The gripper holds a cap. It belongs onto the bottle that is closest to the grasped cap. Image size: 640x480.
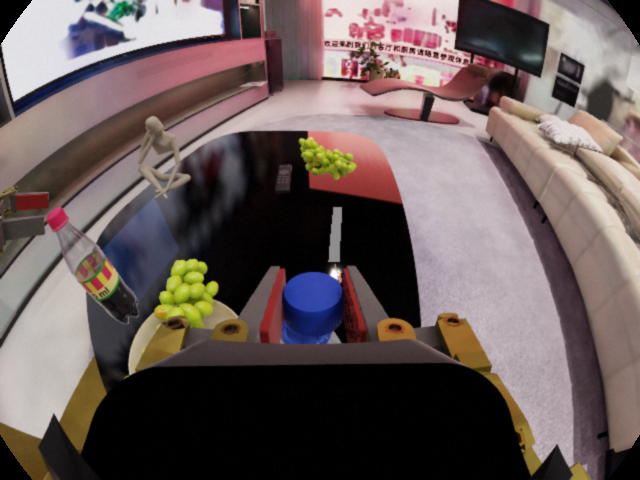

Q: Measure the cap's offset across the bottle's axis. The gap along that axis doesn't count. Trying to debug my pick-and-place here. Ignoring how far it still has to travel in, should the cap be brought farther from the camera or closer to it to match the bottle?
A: Farther

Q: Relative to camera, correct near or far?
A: Far

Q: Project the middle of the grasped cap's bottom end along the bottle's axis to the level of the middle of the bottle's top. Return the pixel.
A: [314, 322]

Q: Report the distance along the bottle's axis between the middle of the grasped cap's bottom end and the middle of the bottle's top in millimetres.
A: 10.2 mm

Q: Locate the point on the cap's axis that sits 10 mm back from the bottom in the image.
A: [313, 299]

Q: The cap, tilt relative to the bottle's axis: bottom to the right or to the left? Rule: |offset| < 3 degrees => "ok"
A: ok

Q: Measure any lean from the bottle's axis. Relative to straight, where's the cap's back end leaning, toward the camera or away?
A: It's leaning away from the camera.

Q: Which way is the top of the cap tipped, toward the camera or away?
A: away

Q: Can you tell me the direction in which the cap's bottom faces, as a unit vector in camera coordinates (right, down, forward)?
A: [0.00, 0.84, 0.54]

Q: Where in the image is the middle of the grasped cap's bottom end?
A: [313, 313]

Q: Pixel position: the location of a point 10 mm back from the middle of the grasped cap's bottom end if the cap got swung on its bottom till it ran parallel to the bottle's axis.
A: [313, 302]

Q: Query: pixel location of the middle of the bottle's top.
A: [304, 314]

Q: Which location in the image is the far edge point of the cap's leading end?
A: [311, 292]

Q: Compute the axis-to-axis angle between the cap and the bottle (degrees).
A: 12
